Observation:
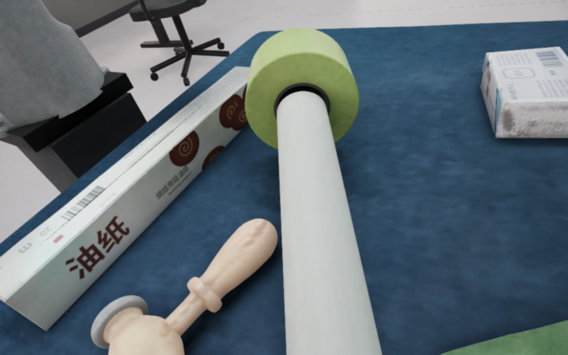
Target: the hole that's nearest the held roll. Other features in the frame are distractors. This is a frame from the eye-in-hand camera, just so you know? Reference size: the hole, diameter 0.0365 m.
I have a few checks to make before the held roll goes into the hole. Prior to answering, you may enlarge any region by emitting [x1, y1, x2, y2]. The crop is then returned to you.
[210, 40, 450, 280]
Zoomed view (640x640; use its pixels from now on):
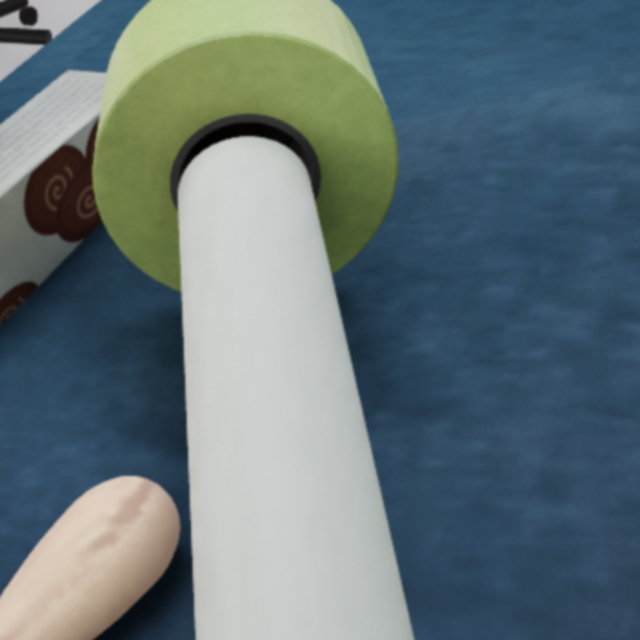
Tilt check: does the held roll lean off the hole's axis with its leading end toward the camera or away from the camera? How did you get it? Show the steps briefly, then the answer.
If it were straight, the held roll would be seen about 32° from end-on
It's seen about 35° from end-on
Its back end leans 35 - 32 = 3° away from the camera, so its leading end points toward the camera
=> toward
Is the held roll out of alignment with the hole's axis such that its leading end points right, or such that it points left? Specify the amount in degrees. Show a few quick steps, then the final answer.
Leading end at [244, 194]
50 mm back along its center line: [261, 323]
If it were straight, that would be at [255, 312]
The difference has a component of 4.1 px right
At about 4.43 px/mm, that's 4.1 / 4.43 = 0.9 mm
Its back end leans asin(0.9 / 50) = 1° that way, so its leading end points left
=> left, 1°
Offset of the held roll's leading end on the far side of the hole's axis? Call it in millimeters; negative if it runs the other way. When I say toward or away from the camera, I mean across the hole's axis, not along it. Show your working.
Leading end at [244, 194], hole at [245, 184]
Gap along the axis ≈ 6.1 mm
Pushed straight in, it lands at [243, 183]
Its miss has a component of 1.3 px toward the camera
Scale that way ≈ 3.2 px/mm
Offset = 1.3 / 3.2 = 0.4 mm
=> -0.4
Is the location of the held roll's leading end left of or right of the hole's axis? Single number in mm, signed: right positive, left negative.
-0.6
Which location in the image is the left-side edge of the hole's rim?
[178, 191]
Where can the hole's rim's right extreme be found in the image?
[312, 176]
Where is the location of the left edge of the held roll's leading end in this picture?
[178, 203]
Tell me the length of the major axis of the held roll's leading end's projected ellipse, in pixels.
133 px
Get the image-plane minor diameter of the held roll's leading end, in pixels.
110 px
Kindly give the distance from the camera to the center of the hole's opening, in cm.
24.1 cm
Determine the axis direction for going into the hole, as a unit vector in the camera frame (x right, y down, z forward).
[-0.01, -0.68, 0.74]
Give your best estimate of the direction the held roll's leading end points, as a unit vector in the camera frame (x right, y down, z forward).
[-0.04, -0.72, 0.69]
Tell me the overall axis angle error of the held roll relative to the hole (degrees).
4°
